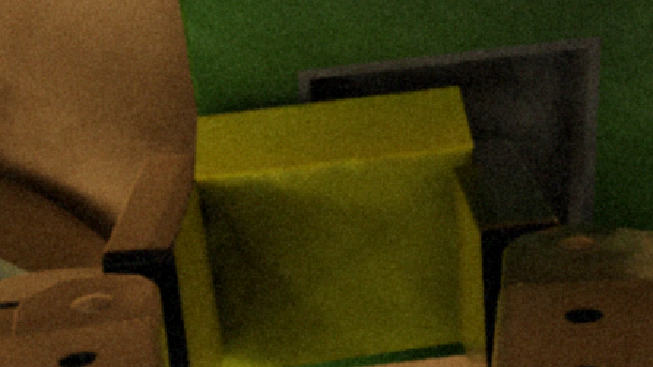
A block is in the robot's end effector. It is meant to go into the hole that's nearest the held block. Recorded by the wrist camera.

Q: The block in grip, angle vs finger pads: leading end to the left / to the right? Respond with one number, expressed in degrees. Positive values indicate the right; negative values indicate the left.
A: -1
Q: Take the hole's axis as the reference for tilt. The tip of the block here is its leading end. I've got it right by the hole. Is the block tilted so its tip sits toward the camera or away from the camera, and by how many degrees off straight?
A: Tip toward the camera, 6°
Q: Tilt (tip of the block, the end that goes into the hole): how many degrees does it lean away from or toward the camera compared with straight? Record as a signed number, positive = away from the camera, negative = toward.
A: -6°
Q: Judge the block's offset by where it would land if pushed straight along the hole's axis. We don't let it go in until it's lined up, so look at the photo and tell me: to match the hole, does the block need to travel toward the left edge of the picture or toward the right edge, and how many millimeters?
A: Toward the right edge, 14 mm
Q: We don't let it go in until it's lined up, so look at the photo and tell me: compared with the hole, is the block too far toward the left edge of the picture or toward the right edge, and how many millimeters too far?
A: Toward the left edge, 14 mm
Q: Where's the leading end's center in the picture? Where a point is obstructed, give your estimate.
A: (331, 198)
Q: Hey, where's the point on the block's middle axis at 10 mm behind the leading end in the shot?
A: (335, 246)
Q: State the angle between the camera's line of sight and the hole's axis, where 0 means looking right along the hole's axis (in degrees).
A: 26°
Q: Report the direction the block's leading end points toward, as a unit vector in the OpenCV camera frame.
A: [-0.08, -0.54, 0.84]
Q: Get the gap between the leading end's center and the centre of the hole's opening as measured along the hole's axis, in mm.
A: 2 mm
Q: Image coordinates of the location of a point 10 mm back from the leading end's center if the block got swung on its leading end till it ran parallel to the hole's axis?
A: (334, 238)
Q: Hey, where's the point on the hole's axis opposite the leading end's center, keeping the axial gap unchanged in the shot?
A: (452, 188)
